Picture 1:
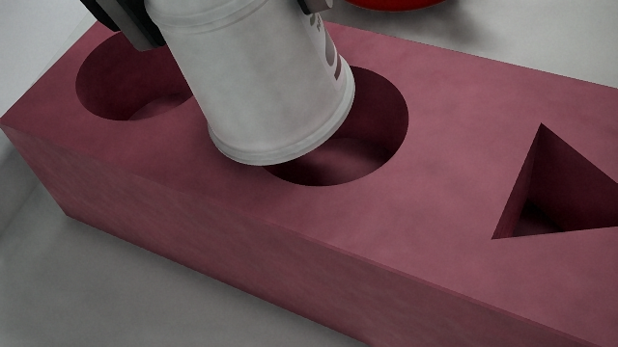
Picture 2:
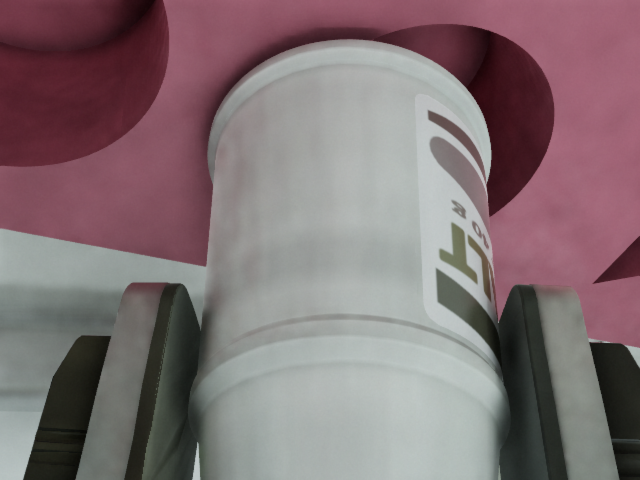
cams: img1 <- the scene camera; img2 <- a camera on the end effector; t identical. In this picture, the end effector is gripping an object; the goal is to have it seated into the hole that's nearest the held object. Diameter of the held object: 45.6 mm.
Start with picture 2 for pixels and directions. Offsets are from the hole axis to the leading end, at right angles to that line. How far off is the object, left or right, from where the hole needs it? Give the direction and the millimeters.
11.7 mm left
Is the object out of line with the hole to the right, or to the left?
left
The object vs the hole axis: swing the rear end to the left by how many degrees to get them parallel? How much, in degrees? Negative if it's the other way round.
-10
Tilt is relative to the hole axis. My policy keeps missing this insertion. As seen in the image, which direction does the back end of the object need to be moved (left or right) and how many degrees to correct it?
Right, 10 degrees
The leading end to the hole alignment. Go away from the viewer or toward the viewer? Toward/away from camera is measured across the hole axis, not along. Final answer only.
Away
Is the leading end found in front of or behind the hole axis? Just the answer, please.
In front
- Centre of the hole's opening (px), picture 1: (326, 121)
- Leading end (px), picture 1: (281, 104)
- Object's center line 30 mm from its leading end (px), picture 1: (241, 29)
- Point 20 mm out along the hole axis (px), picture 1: (317, 72)
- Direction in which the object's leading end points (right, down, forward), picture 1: [0.31, 0.58, 0.75]
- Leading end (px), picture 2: (348, 161)
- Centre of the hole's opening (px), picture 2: (417, 151)
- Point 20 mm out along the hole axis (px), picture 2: (447, 231)
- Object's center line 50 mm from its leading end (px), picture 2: (342, 439)
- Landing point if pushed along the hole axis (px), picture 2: (343, 143)
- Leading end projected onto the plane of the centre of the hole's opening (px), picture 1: (283, 115)
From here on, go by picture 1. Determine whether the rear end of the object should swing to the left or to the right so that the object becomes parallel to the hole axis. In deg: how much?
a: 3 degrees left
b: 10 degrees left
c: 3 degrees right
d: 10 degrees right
d
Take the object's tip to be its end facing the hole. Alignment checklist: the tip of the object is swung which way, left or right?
right
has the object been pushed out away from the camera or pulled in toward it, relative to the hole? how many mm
pushed out away from the camera, 6.1 mm
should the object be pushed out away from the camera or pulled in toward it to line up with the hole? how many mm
pulled in toward the camera, 6.1 mm
